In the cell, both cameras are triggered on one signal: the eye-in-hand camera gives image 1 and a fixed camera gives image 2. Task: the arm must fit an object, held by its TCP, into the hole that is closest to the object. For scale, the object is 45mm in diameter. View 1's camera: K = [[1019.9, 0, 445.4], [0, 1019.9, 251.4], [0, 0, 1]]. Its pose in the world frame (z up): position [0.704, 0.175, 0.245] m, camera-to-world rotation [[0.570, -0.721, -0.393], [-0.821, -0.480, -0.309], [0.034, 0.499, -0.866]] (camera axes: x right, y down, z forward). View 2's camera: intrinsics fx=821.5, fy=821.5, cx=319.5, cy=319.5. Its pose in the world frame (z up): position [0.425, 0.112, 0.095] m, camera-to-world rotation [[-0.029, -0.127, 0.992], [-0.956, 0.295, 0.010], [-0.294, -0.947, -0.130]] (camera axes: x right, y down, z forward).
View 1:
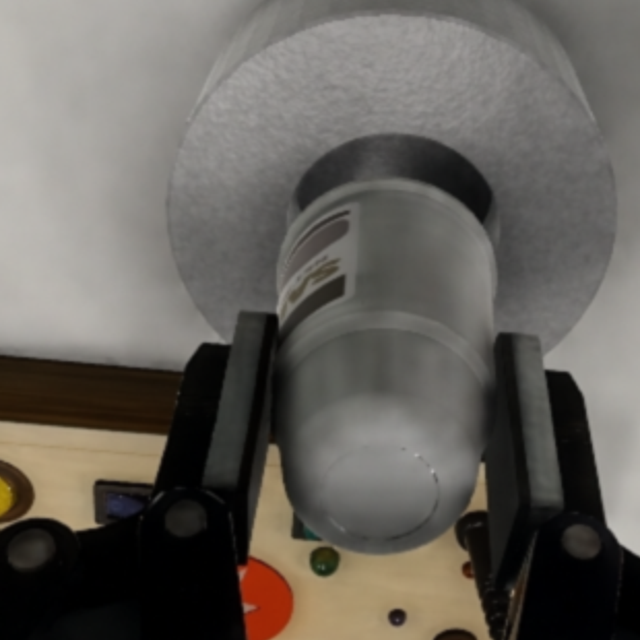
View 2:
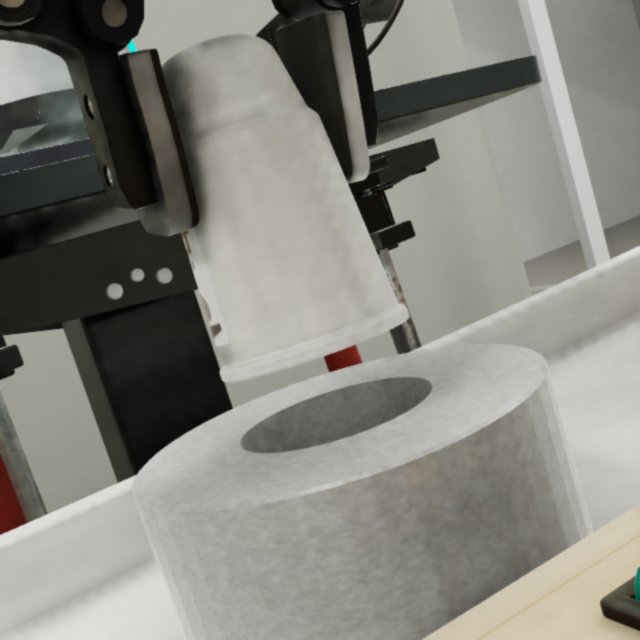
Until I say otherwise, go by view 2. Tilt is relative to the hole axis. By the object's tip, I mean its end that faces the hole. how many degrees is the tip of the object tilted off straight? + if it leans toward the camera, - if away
+4°
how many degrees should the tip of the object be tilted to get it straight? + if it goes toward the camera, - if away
-4°
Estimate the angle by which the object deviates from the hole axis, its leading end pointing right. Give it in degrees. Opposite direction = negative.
2
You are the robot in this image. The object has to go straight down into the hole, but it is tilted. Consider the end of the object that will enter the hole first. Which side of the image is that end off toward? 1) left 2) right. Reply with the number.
2
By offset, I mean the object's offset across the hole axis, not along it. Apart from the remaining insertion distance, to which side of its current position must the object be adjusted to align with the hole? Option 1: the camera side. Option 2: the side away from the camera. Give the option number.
2
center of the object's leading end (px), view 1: (387, 277)
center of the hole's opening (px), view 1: (393, 231)
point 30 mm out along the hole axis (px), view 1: (392, 305)
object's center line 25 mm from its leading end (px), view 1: (386, 337)
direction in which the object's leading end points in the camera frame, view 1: [-0.05, -0.42, 0.90]
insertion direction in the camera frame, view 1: [-0.03, -0.50, 0.87]
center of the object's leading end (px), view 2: (316, 349)
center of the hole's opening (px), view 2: (335, 412)
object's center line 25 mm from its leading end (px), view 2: (280, 245)
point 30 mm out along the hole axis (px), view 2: (297, 290)
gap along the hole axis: 16 mm
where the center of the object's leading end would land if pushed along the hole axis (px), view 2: (336, 414)
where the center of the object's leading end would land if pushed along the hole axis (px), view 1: (388, 239)
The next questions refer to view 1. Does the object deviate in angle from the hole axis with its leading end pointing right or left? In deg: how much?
1° left
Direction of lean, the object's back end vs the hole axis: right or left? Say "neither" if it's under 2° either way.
neither
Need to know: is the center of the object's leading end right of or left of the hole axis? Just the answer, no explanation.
left
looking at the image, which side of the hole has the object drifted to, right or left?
left
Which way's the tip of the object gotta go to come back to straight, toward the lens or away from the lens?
Toward
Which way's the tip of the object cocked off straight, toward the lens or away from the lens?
Away
